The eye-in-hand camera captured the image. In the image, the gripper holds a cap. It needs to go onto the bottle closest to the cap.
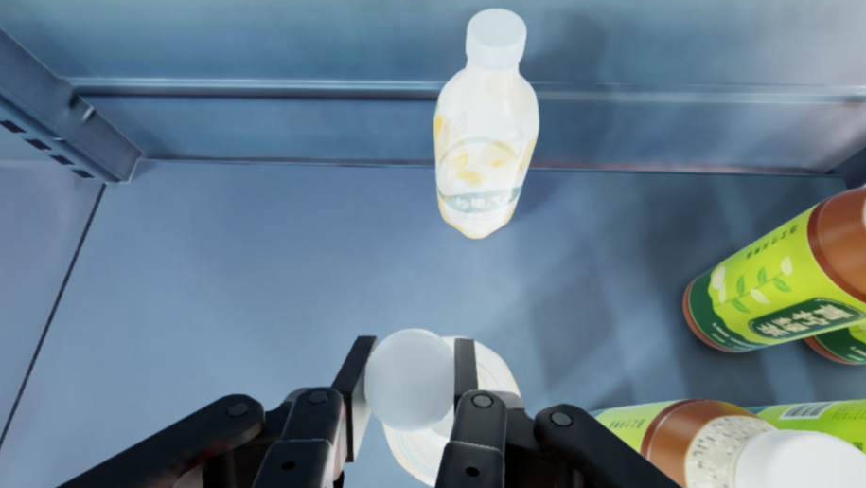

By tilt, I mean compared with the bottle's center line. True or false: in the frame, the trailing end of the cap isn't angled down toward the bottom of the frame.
False

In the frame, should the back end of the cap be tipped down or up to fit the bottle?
up

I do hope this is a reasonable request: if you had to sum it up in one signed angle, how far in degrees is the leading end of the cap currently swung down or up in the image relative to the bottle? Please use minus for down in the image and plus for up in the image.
+13°

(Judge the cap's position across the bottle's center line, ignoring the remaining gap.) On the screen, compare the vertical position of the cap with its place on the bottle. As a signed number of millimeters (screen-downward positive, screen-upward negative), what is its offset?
-8 mm

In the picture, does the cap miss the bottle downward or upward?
It misses upward in the picture.

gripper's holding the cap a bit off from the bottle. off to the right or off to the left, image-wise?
to the left

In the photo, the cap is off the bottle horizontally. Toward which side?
The left side
